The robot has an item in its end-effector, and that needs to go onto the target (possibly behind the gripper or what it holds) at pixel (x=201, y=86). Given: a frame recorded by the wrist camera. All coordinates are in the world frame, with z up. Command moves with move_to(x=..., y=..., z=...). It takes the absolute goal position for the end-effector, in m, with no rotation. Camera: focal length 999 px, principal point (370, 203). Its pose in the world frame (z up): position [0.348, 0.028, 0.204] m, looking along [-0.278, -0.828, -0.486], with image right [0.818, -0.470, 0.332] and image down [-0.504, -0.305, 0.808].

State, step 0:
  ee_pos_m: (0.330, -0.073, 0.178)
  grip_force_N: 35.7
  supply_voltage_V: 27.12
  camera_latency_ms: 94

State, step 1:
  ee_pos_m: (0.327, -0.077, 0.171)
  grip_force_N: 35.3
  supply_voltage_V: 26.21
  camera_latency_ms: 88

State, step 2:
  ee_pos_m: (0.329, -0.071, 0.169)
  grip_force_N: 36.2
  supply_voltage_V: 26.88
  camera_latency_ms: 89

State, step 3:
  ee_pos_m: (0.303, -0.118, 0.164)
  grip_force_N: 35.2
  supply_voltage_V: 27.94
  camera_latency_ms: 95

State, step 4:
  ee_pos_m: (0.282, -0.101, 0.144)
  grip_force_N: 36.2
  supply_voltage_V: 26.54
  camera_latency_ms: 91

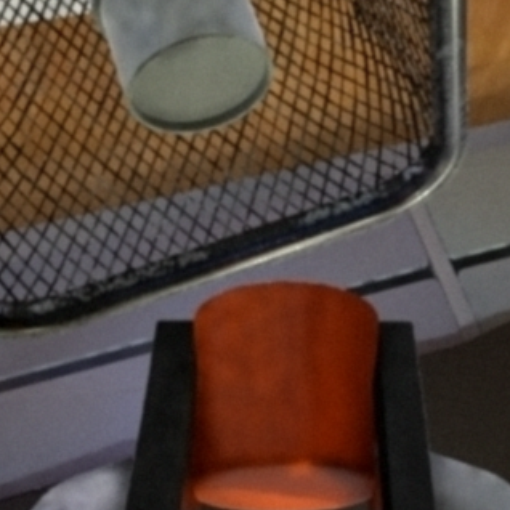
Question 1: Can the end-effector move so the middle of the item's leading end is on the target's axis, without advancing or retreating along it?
move_to(x=0.286, y=-0.091, z=0.144)

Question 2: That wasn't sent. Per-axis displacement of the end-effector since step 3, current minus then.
(-0.021, 0.017, -0.020)

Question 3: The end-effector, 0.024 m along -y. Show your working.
Now at (0.282, -0.101, 0.144)
Move by (0.000, -0.024, 0.000)
x: 0.282 + 0.000 = 0.282
y: -0.101 - 0.024 = -0.125
z: 0.144 + 0.000 = 0.144
Final answer: move_to(x=0.282, y=-0.125, z=0.144)
